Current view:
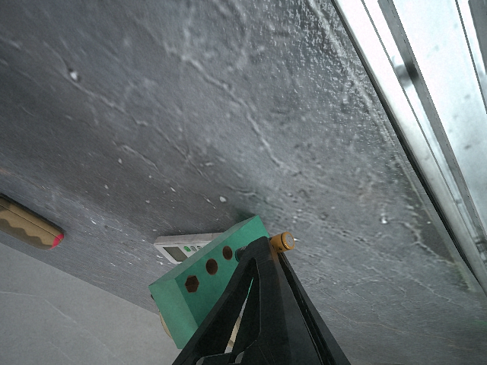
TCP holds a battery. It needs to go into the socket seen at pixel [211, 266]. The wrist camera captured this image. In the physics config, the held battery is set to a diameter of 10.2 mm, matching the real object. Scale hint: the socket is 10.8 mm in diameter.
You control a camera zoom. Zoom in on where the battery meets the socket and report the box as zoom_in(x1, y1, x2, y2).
zoom_in(180, 210, 280, 310)
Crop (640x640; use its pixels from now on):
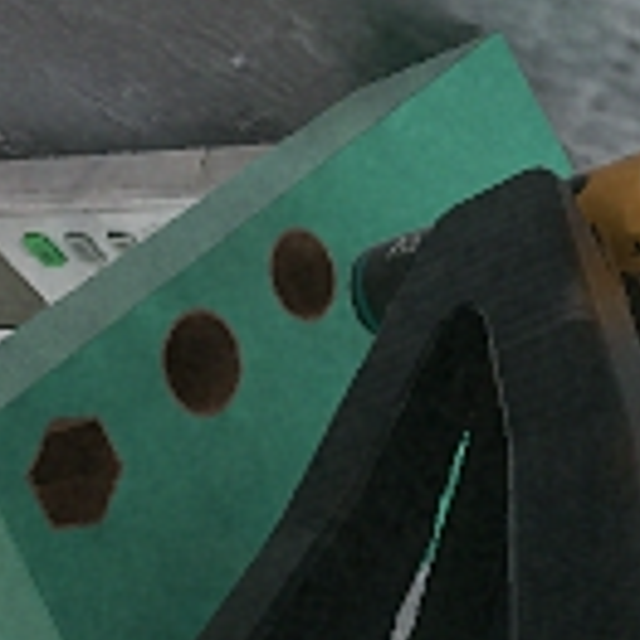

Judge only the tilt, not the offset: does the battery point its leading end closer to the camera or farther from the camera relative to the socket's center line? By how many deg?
5 degrees farther

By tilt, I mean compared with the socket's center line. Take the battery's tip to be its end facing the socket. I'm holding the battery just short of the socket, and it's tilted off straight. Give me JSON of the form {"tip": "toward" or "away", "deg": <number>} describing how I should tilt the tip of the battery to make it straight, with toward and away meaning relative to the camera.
{"tip": "toward", "deg": 5}

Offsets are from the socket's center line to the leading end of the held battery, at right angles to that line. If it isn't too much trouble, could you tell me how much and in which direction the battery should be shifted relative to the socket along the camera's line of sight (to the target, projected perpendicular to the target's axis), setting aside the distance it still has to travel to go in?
7 mm toward the camera

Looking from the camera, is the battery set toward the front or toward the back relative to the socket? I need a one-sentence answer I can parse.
It is set toward the back.
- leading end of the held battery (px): (380, 293)
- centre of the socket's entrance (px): (202, 361)
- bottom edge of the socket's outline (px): (213, 411)
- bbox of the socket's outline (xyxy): [164, 312, 239, 412]
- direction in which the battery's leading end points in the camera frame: [-0.67, 0.43, 0.61]
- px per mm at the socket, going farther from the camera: 6.9
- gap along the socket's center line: 23 mm
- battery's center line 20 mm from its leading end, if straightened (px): (522, 250)
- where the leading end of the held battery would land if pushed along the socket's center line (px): (243, 334)
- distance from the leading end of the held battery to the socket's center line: 7 mm
